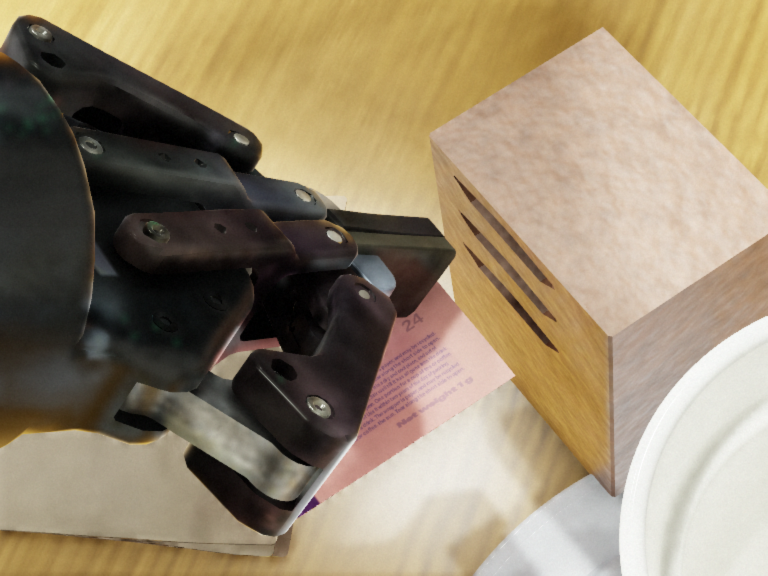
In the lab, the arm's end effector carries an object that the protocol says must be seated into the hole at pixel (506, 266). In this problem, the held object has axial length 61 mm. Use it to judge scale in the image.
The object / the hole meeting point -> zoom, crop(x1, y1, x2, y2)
crop(330, 150, 660, 480)
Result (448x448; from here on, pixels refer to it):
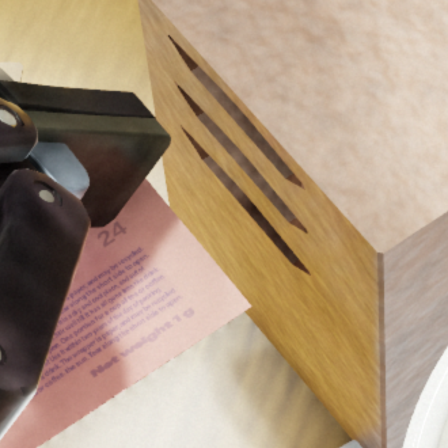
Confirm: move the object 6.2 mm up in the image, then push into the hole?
Not yet. Swing the object's tail end 4 deg closer to the camera, pivoting on its leading end. Then make that move, and push it straight in.
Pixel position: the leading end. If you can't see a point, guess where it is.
[191, 232]
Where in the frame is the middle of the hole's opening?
[239, 158]
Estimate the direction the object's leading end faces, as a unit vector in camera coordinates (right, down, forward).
[0.82, -0.55, 0.14]
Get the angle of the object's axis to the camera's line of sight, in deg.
80
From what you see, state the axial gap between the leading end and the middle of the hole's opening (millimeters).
14.4
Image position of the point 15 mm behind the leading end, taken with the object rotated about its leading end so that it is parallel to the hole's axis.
[118, 279]
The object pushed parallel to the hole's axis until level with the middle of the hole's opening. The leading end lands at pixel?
[260, 188]
